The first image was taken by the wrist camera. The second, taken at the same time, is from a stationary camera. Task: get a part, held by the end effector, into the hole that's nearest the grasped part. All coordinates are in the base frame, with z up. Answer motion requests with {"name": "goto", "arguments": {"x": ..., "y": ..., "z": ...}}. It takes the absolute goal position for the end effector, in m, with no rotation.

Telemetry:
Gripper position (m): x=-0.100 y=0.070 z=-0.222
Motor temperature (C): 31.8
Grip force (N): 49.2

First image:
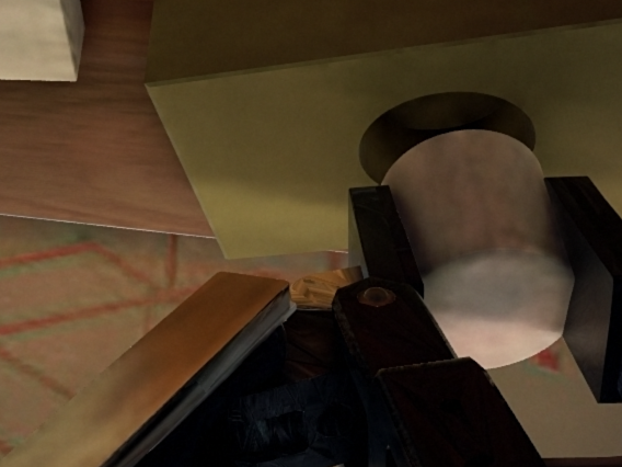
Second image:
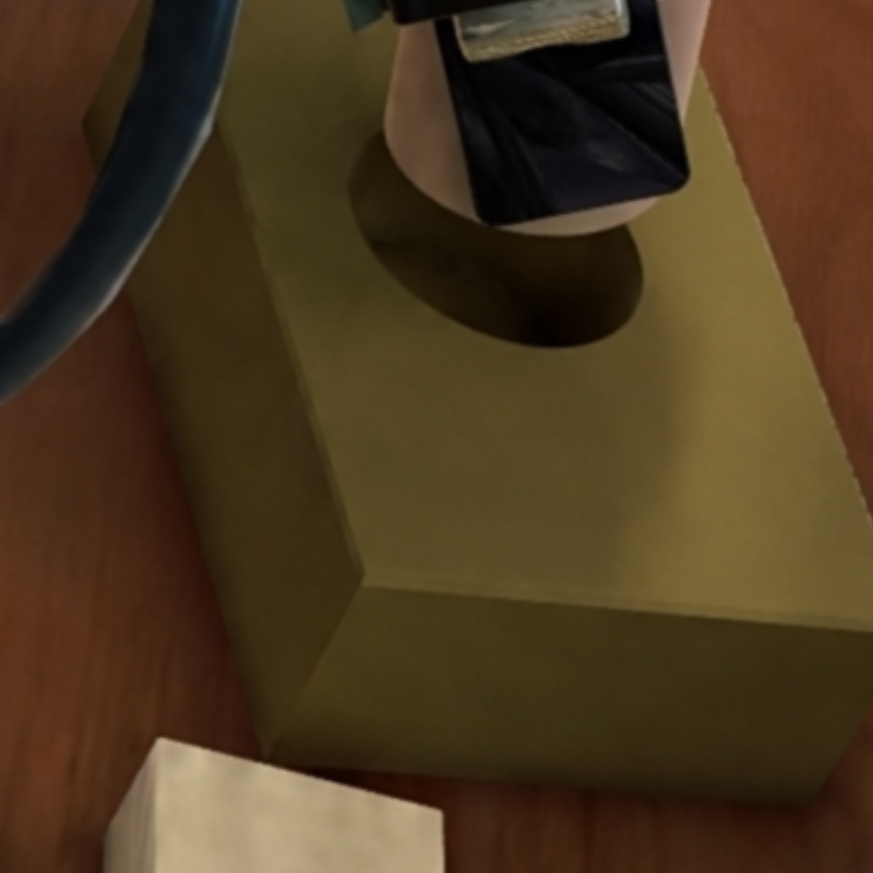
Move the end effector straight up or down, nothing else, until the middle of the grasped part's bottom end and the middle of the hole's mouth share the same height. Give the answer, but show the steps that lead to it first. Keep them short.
Now at x=-0.100 y=0.070 z=-0.222
Move by x=0.000 y=0.000 z=-0.010
x: -0.100 + 0.000 = -0.100
y: 0.070 + 0.000 = 0.070
z: -0.222 - 0.010 = -0.232
Final answer: {"name": "goto", "arguments": {"x": -0.100, "y": 0.070, "z": -0.232}}
